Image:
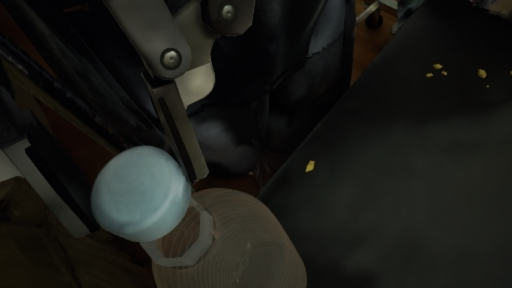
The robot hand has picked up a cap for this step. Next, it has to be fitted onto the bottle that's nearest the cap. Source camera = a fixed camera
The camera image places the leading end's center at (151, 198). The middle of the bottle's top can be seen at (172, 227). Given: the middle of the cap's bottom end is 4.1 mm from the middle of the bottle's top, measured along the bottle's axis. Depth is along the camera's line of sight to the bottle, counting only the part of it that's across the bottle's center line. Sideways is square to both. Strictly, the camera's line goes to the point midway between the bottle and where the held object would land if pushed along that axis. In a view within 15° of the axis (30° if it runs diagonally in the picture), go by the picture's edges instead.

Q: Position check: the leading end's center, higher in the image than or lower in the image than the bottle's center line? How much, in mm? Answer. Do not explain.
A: higher, 4.3 mm
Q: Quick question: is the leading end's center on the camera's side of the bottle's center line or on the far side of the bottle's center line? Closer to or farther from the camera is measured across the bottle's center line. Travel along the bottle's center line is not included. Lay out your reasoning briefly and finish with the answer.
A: Leading end at (151, 198), bottle at (172, 227)
Gap along the axis ≈ 4.1 mm
Pushed straight on, it lands at (156, 202)
Its miss has a component of 26.6 px away from the camera
Scale that way ≈ 2.44 px/mm
Offset = 26.6 / 2.44 = 10.9 mm
So: far side
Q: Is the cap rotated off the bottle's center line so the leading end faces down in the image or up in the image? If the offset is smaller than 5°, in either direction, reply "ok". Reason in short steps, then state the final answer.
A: Leading end at (151, 198)
10 mm back along its center line: (136, 188)
If it were straight, that would be at (136, 189)
The difference has a component of 0.4 px up in the image
At about 3.25 px/mm, that's 0.4 / 3.25 = 0.1 mm
Its back end leans asin(0.1 / 10) = 1° that way, so its leading end points down in the image
So: ok
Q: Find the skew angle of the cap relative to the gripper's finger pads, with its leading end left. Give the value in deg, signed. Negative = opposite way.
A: -12
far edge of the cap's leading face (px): (121, 181)
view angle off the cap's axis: 35°
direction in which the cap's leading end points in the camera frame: [0.20, 0.47, 0.86]
